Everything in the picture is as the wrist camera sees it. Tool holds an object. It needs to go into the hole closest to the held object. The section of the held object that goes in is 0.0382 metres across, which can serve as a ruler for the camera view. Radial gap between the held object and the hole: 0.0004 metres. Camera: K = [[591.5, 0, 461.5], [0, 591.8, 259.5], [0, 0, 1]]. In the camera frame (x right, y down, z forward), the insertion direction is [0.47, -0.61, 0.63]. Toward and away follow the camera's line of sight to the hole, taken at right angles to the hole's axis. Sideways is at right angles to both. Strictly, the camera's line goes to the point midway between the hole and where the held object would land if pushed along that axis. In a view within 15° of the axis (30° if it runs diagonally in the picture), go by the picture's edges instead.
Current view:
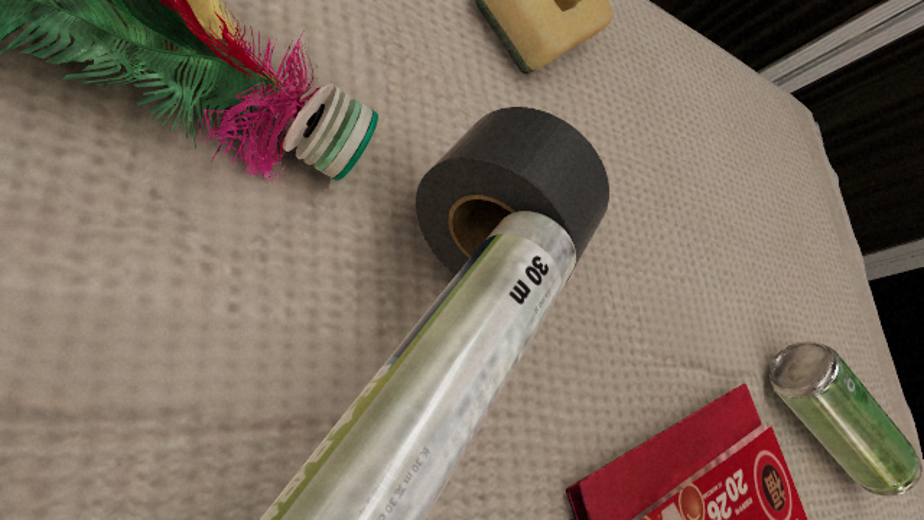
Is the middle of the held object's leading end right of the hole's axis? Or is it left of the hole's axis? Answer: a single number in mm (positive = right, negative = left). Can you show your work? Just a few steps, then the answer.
Leading end at (536, 245), hole at (490, 235)
Gap along the axis ≈ 1.6 mm
Pushed straight in, it lands at (538, 243)
Its miss has a component of 43.6 px right
Scale that way ≈ 2.26 px/mm
Offset = 43.6 / 2.26 = 19.3 mm
So: 19.3
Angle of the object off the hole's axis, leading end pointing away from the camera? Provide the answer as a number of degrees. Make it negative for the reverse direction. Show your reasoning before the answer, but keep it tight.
If it were straight, the object would be seen about 45° from end-on
It's seen about 45° from end-on
Its rear end leans 45 - 45 = 0°
So: 0
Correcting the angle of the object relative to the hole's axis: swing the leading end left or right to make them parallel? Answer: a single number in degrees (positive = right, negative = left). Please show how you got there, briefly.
Leading end at (536, 245)
50 mm back along its center line: (483, 322)
If it were straight, that would be at (484, 324)
The difference has a component of 2.3 px left
At about 2.65 px/mm, that's 2.3 / 2.65 = 0.9 mm
Its rear end leans asin(0.9 / 50) = 1° that way, so its leading end points right
So: -1
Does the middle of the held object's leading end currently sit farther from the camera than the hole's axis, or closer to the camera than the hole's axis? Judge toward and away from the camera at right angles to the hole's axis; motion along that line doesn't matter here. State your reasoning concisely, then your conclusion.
Leading end at (536, 245), hole at (490, 235)
Gap along the axis ≈ 1.6 mm
Pushed straight in, it lands at (538, 243)
Its miss has a component of 21.4 px closer to the camera
Scale that way ≈ 1.57 px/mm
Offset = 21.4 / 1.57 = 13.6 mm
So: Closer
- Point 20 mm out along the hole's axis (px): (469, 262)
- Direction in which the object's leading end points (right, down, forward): [0.49, -0.60, 0.64]
